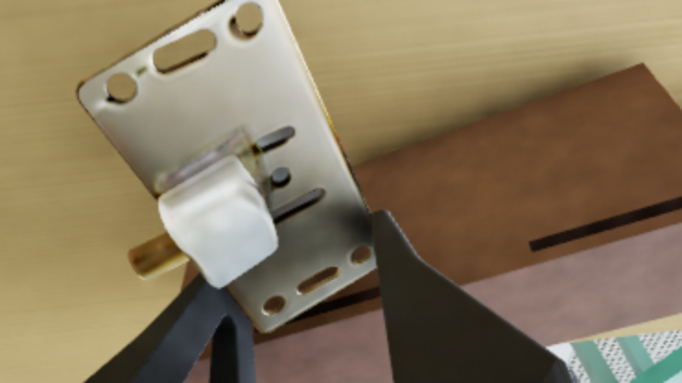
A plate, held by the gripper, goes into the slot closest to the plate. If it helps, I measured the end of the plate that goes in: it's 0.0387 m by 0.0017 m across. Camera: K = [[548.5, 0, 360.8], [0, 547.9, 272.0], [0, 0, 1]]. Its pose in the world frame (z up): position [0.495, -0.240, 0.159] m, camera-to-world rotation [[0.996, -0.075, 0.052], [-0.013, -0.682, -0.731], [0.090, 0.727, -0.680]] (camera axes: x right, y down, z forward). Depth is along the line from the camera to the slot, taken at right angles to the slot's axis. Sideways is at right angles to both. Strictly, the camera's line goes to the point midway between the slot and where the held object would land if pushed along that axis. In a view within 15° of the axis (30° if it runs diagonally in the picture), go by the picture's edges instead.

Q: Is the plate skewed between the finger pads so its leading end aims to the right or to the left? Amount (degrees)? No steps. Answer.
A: right, 1°
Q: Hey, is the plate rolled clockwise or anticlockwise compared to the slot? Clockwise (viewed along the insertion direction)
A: anticlockwise
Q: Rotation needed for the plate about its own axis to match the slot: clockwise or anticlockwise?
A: clockwise
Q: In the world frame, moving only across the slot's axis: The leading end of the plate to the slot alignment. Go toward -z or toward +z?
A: -z
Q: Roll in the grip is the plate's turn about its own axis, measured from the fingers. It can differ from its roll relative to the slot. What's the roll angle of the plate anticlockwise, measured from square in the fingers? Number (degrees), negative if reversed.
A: +20
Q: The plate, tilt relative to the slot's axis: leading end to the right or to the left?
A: left
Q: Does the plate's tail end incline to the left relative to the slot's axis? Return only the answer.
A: no
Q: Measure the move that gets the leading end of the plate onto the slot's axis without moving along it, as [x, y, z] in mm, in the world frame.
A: [-5.9, -2.2, -6.0]
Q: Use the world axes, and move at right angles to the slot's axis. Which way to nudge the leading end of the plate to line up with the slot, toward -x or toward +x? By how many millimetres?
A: -x, 5.9 mm
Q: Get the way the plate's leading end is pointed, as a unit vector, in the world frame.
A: [0.29, -0.96, 0.02]
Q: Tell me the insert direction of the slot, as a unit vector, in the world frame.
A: [0.35, -0.94, 0.00]
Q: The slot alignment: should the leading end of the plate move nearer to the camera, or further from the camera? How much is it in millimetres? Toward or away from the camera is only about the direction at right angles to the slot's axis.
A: further, 8.1 mm
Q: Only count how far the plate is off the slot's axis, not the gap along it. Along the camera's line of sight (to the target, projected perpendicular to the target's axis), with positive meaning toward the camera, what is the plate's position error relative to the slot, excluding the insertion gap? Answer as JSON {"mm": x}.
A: {"mm": 8.1}
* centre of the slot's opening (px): (318, 309)
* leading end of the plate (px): (325, 298)
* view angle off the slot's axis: 45°
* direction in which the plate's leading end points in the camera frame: [0.30, 0.65, 0.70]
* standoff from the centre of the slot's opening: 10.0 mm
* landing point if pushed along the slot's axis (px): (340, 319)
